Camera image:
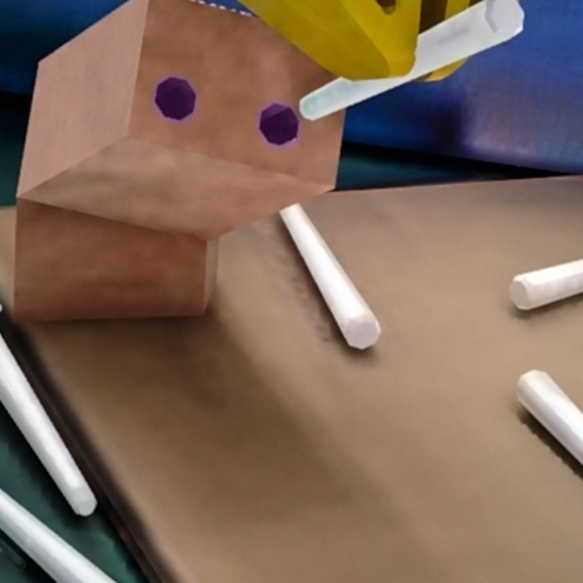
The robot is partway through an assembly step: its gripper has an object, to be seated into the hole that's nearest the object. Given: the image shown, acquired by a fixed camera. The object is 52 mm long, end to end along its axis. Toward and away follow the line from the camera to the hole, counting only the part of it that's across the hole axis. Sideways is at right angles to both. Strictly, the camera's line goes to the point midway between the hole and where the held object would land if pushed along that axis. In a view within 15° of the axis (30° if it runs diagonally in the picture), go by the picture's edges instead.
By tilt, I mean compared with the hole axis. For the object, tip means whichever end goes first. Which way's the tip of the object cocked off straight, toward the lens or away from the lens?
Toward
